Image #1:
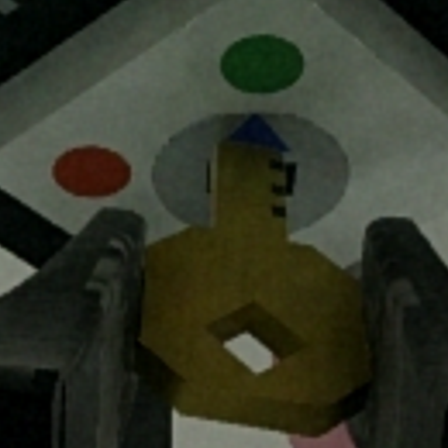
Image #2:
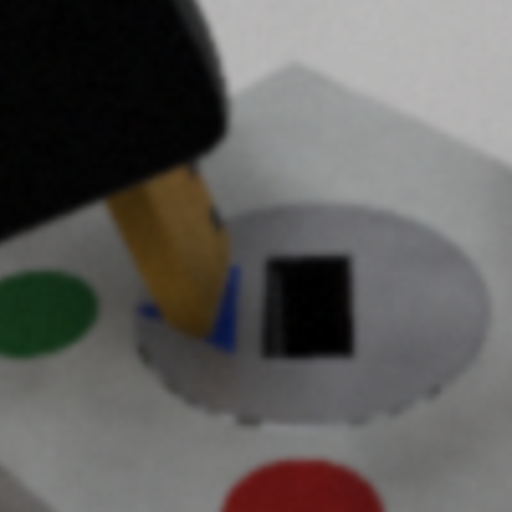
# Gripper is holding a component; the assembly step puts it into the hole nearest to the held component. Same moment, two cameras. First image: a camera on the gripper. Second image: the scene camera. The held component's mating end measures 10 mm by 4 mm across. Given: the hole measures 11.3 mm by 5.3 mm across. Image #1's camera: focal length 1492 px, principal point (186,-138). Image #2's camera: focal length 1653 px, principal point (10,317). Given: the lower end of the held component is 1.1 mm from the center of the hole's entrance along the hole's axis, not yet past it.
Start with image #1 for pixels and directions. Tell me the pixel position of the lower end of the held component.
(247,148)

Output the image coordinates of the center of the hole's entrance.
(250,178)

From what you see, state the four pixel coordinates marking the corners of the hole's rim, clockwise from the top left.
(211,164), (292,165), (289,192), (210,190)

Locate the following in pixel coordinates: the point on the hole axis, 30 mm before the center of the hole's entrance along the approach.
(257,351)

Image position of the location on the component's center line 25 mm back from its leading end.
(249,253)

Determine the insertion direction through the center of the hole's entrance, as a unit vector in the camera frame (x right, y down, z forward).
[0.00, -0.61, 0.79]

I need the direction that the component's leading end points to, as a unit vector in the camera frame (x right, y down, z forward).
[0.02, -0.38, 0.92]

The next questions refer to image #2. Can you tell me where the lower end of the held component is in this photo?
(210,306)

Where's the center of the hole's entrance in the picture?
(307,305)

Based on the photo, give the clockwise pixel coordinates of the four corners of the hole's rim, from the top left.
(273,262), (343,260), (345,351), (270,353)

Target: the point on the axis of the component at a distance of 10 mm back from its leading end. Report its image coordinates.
(168,219)

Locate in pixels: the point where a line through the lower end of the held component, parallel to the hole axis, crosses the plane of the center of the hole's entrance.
(211,315)

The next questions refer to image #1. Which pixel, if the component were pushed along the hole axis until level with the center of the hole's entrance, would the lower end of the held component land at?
(246,142)

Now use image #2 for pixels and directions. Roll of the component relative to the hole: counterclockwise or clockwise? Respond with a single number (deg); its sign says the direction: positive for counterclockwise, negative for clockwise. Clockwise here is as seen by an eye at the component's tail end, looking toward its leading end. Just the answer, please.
-9

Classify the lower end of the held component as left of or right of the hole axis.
Left

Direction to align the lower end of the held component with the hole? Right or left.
Right

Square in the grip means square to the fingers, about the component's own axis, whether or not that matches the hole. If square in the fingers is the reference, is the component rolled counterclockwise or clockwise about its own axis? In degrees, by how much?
9 degrees clockwise

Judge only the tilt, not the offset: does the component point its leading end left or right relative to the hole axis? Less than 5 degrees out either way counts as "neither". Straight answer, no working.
Right

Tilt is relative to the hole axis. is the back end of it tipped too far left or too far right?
left
